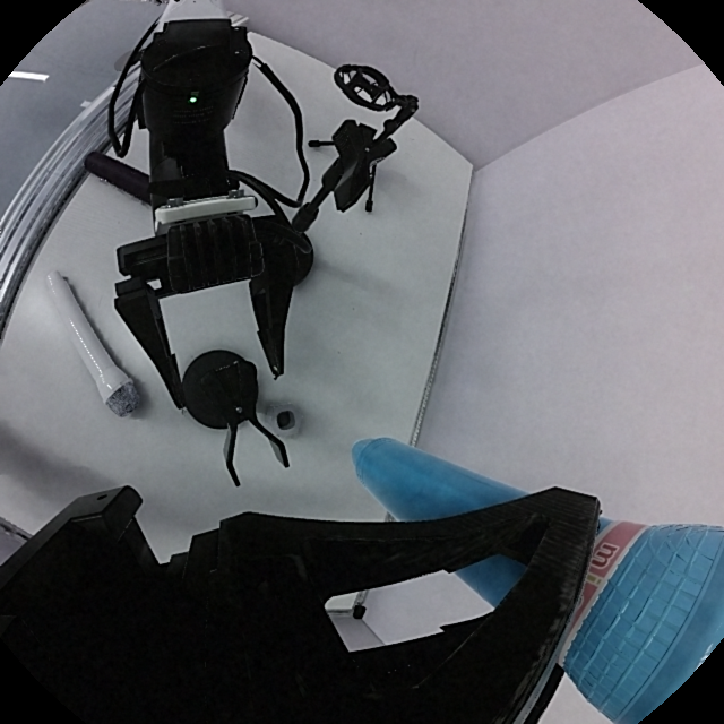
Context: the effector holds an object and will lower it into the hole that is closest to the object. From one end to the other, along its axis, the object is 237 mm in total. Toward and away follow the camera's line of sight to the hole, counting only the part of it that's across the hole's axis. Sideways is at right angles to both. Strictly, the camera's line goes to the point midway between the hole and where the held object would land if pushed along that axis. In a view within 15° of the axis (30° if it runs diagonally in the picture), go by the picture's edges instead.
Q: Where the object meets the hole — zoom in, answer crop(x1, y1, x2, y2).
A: crop(220, 370, 490, 640)
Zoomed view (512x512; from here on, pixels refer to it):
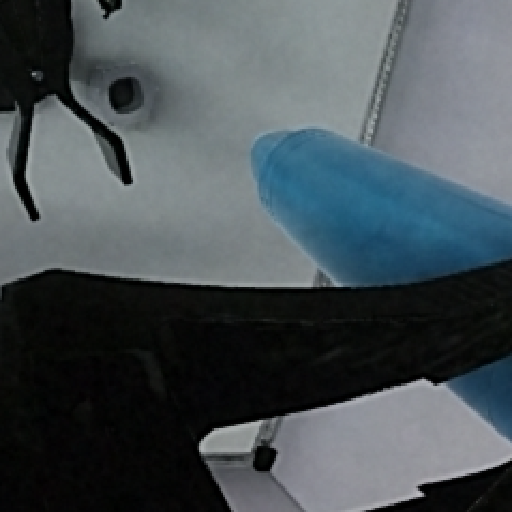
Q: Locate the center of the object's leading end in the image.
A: x=270, y=153
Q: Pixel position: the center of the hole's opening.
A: x=126, y=95
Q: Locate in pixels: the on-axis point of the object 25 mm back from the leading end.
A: x=296, y=171
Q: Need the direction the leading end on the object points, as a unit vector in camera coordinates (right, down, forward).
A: [-0.32, 0.04, 0.95]
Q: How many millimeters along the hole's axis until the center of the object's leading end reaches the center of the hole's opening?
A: Hard to tell at this size: probably 215 to 260 mm. A closer look would settle it.
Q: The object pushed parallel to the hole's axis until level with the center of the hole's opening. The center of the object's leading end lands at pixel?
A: x=112, y=85
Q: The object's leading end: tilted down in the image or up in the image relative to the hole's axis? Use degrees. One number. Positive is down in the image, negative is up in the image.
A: -5.4
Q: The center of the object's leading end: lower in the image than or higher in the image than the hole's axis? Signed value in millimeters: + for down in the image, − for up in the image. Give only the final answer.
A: -2.6
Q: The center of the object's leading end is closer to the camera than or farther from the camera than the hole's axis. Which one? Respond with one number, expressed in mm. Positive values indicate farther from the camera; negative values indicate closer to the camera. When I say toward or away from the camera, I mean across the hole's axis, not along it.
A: -12.6
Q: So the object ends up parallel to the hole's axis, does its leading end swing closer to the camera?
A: Yes
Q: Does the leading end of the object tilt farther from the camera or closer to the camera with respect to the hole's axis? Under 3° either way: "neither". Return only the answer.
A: Farther
